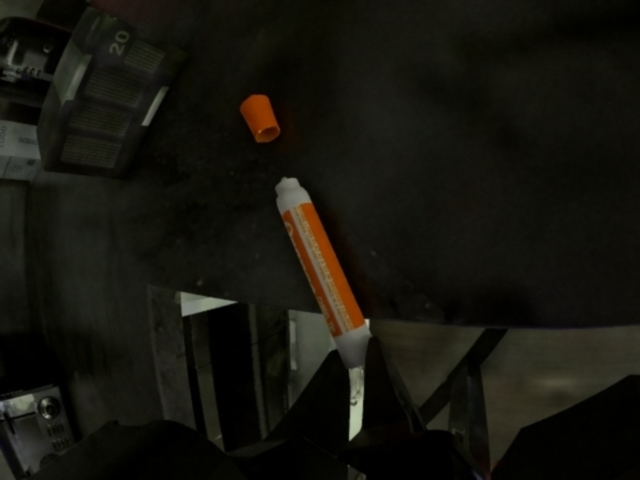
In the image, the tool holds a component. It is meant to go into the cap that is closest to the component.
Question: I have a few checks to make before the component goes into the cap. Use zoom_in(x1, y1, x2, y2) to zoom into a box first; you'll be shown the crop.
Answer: zoom_in(200, 120, 360, 280)
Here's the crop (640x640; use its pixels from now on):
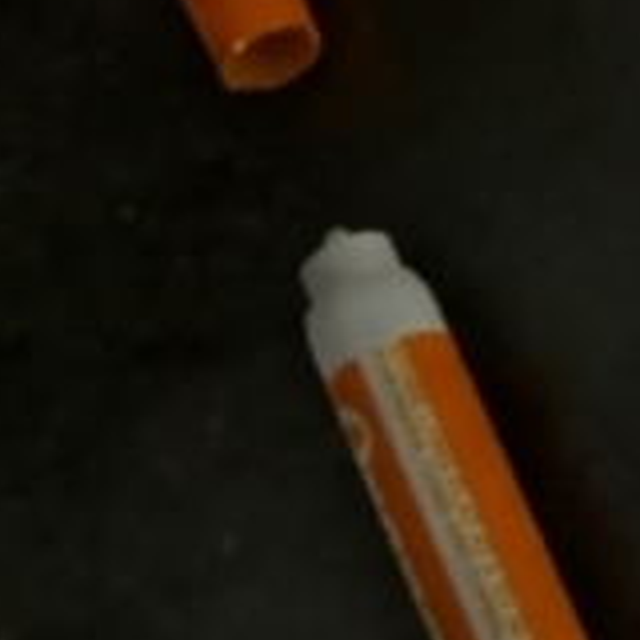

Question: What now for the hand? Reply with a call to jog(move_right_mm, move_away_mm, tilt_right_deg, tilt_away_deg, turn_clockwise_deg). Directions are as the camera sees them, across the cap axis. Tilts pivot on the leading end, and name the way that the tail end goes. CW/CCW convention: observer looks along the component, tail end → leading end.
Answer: jog(1.6, 1.9, 1, 0, 0)

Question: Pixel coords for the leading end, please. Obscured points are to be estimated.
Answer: [333, 230]

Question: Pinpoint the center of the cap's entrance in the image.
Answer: [271, 59]

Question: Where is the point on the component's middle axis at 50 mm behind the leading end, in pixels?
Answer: [486, 583]

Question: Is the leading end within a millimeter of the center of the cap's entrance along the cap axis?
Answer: No

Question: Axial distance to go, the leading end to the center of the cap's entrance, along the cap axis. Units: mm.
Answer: 29.4 mm

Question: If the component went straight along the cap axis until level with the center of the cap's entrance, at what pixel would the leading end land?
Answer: [257, 57]

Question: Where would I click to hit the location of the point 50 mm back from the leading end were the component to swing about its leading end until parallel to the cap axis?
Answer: [489, 582]
